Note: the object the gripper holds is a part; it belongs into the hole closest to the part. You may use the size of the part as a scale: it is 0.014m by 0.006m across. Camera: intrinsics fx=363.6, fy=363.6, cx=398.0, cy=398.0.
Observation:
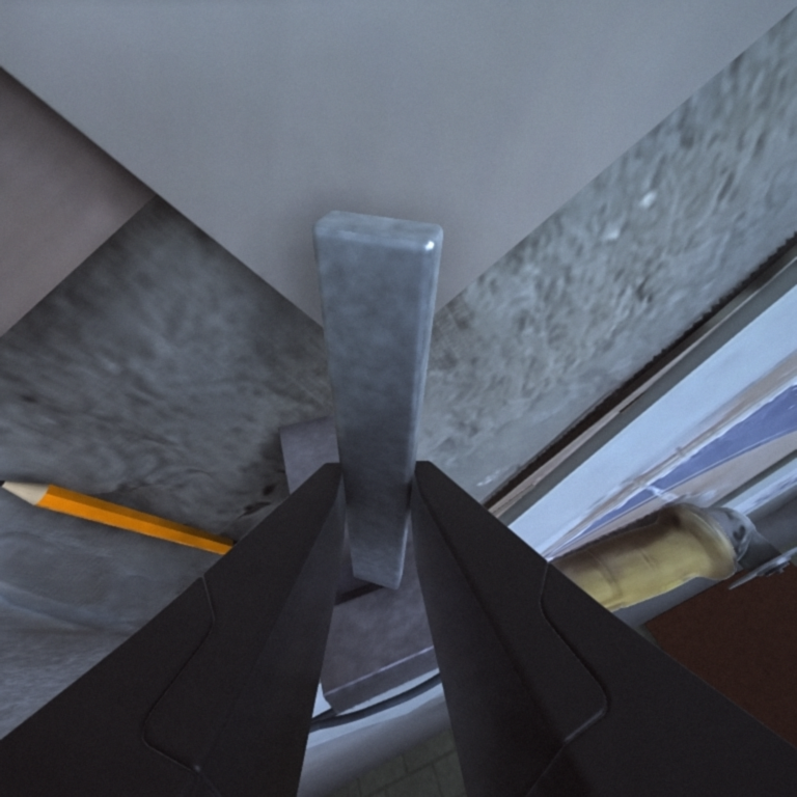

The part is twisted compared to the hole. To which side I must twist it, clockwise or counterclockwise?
Counterclockwise
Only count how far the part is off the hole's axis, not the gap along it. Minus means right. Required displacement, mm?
6.2 mm
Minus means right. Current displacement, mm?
-6.2 mm
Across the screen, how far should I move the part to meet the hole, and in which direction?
6.2 mm to the left
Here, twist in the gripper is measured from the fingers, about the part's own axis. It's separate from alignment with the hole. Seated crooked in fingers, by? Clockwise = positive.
+18°
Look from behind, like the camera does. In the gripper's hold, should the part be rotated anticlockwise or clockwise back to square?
It should be rotated anticlockwise by 18 degrees.
